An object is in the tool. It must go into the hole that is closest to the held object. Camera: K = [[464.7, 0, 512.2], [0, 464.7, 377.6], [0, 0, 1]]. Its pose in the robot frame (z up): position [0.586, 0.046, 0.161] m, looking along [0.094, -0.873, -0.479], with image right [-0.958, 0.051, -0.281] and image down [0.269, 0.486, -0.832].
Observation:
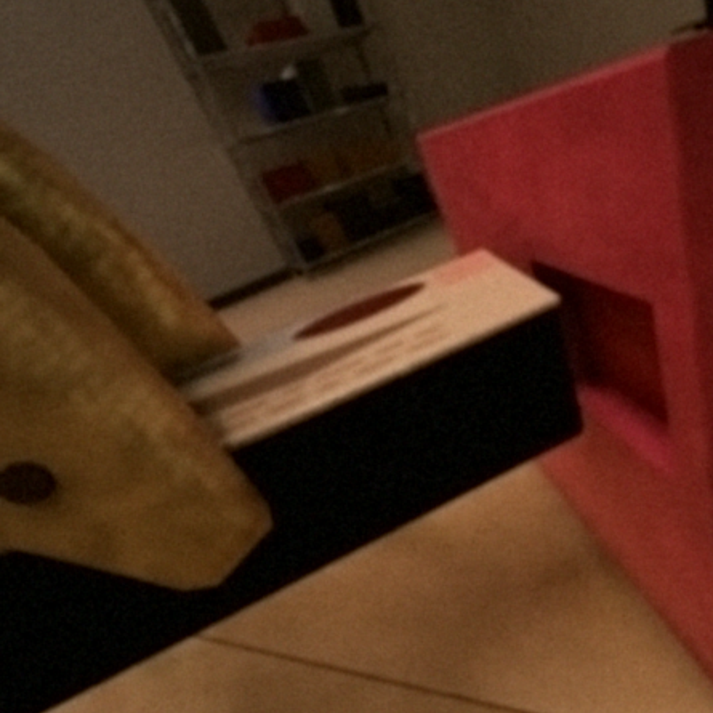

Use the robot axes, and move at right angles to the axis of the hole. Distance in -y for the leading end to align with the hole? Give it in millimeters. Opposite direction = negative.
-17.5

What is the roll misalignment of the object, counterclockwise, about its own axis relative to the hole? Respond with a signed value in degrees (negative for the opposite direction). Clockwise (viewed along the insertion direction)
-4

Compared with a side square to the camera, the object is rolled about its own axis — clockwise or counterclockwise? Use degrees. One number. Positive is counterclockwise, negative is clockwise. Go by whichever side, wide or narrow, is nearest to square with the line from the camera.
-30

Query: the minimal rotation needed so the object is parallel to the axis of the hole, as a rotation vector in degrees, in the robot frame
[0, 0, 1]

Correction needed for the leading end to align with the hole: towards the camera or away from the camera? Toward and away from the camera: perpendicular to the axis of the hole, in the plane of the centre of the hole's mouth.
towards

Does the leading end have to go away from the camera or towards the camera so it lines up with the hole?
towards

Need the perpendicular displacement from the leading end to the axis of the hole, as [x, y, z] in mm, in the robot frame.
[-6.5, 17.5, -4.5]

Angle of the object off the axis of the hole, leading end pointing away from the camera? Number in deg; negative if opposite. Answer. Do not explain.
-1
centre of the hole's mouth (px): [596, 360]
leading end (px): [533, 334]
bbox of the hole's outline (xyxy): [529, 258, 678, 484]
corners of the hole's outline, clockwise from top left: [529, 258], [651, 302], [678, 484], [566, 392]
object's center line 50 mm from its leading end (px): [357, 415]
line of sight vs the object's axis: 74°
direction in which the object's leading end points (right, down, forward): [0.89, -0.42, 0.20]
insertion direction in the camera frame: [0.88, -0.42, 0.21]
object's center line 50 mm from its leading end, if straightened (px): [357, 415]
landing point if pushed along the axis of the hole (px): [557, 323]
